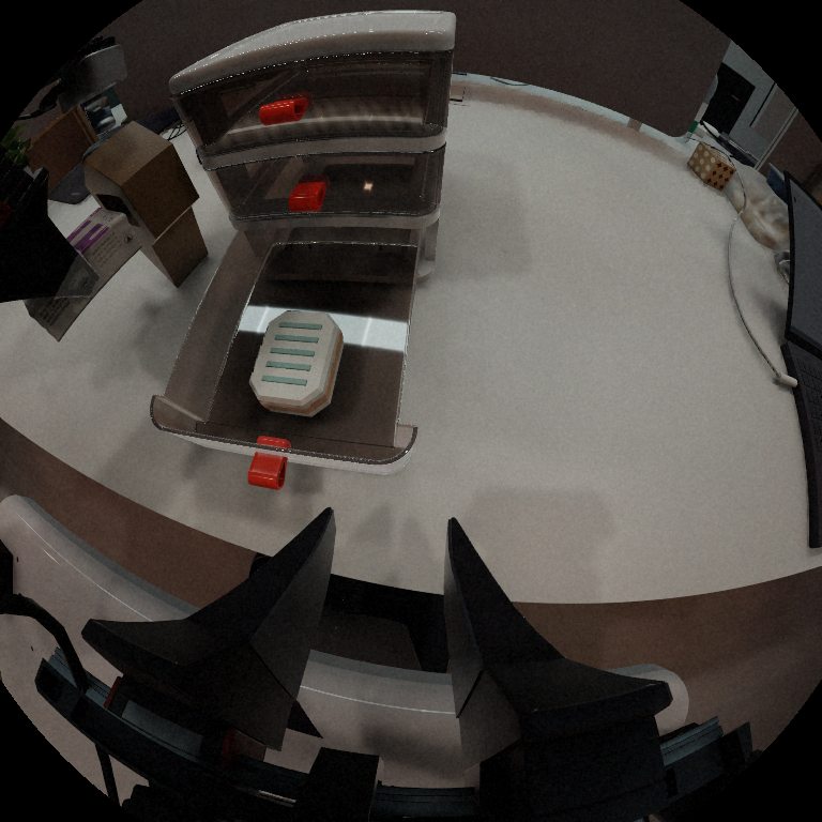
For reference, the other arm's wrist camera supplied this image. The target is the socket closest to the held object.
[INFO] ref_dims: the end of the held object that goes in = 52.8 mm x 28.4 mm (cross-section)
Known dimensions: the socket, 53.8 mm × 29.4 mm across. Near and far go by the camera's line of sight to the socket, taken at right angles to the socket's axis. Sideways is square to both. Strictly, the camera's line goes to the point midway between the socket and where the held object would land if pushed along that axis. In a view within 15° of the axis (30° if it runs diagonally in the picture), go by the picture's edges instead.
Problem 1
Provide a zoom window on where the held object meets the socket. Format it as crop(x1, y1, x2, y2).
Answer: crop(0, 140, 220, 360)
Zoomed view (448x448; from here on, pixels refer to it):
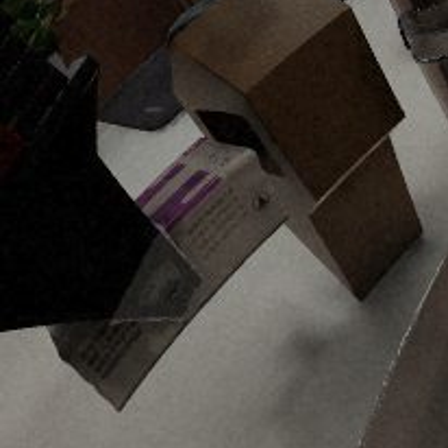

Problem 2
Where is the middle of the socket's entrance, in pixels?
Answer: (236, 141)

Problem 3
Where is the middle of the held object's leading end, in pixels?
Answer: (243, 171)

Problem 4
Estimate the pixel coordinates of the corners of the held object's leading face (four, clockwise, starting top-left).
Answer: (200, 134), (254, 145), (294, 215), (235, 192)

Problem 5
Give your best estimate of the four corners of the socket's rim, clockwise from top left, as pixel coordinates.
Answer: (192, 108), (242, 114), (288, 179), (232, 163)

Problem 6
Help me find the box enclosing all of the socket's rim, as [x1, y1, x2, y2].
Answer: [192, 108, 288, 179]

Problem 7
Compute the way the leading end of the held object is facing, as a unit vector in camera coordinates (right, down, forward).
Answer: [0.47, -0.80, 0.38]

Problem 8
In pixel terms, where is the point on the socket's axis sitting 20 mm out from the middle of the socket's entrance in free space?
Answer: (194, 186)

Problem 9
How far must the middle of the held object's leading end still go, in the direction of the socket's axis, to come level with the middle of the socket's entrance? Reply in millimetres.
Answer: 8.2 mm

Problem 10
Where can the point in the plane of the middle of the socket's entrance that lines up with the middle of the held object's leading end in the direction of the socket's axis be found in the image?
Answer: (261, 153)

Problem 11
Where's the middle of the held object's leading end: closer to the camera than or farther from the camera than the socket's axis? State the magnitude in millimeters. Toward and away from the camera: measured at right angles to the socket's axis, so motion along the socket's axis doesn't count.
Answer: Can't tell exactly from this view: probably between 27.0 mm closer and 13.0 mm closer. A closer look or another angle would help.

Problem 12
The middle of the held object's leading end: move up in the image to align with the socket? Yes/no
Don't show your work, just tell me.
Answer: Yes

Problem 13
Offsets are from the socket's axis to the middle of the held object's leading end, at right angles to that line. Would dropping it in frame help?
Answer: No

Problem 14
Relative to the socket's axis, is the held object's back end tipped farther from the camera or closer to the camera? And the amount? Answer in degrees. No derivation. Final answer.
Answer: Closer, 2 degrees

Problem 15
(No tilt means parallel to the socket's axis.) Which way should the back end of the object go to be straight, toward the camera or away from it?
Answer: Away from the camera, by 2°.

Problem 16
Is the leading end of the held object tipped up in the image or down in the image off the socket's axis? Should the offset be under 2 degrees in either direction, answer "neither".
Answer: Down

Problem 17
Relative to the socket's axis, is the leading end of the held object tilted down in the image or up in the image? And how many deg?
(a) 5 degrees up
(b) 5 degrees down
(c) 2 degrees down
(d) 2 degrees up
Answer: b

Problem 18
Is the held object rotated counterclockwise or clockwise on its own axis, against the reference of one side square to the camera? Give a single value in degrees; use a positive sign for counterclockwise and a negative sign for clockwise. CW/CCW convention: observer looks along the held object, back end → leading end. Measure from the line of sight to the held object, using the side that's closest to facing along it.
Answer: -20

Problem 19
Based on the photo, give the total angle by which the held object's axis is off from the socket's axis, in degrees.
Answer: 6 degrees
